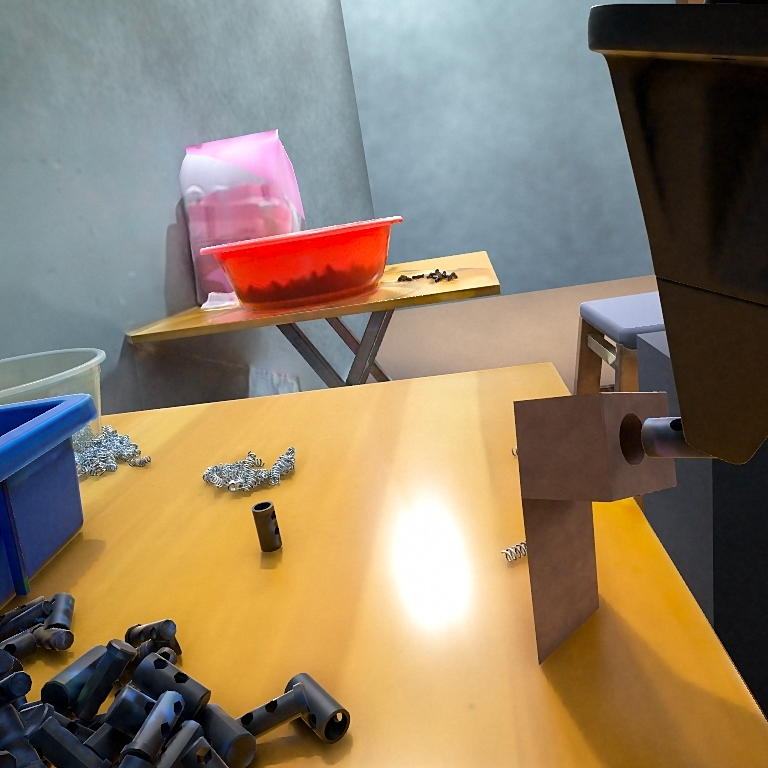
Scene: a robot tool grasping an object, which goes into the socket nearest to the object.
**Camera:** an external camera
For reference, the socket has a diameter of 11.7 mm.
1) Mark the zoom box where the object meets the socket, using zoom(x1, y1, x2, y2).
zoom(570, 380, 680, 490)
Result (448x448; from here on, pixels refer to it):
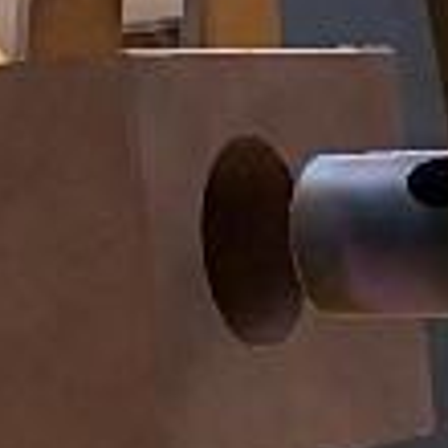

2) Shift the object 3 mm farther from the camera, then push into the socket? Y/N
No. Tilt the object's rear end 5 deg closer to the camera, pivoting on its leading end. Then make that move, and guide it straight in.
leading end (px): (320, 235)
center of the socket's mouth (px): (256, 242)
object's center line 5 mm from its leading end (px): (419, 234)
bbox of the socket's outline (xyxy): [200, 135, 309, 350]
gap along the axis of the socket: 5 mm
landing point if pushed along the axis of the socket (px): (232, 238)
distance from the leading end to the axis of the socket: 3 mm
